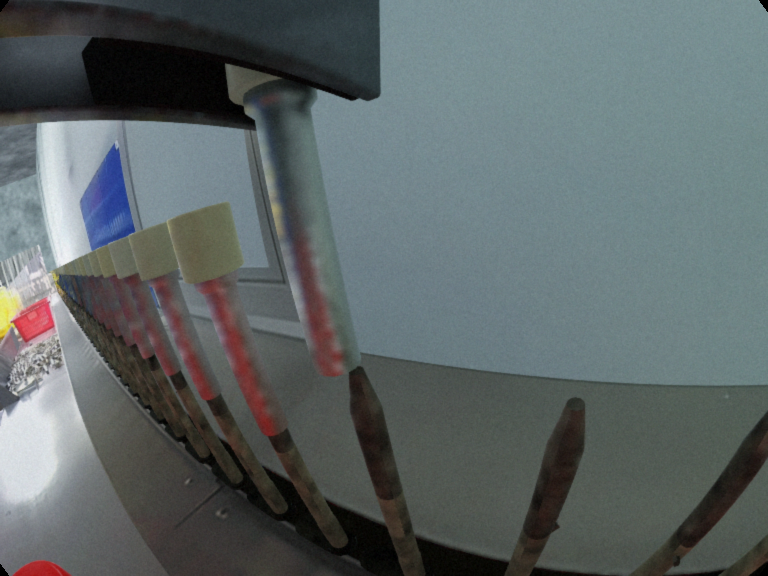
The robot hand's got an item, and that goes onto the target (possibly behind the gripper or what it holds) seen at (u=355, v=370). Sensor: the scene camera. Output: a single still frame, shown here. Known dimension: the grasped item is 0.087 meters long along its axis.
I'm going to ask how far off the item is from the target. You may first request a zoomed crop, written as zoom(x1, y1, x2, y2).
zoom(260, 240, 430, 410)
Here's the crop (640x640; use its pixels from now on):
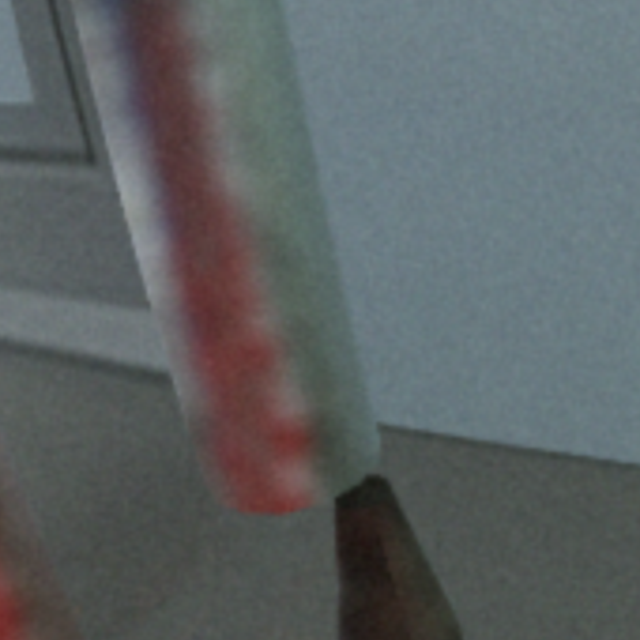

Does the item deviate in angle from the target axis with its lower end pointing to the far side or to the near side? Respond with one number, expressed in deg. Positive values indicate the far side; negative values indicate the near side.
0

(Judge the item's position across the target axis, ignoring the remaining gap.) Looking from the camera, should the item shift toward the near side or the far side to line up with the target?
Near side

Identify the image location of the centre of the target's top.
(360, 491)

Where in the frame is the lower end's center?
(292, 462)

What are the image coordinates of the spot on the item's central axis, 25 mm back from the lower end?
(202, 106)

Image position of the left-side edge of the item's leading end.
(204, 483)

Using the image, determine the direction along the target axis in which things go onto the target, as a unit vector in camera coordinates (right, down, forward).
[0.16, 0.93, 0.34]

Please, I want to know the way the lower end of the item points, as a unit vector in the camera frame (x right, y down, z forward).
[0.16, 0.93, 0.33]

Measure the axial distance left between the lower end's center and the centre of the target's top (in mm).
2 mm

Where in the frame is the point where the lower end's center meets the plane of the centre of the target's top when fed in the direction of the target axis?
(298, 482)

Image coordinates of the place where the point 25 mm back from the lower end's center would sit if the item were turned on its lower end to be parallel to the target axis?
(201, 108)

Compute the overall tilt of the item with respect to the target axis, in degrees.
0 degrees

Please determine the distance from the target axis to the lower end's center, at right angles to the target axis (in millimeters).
5 mm
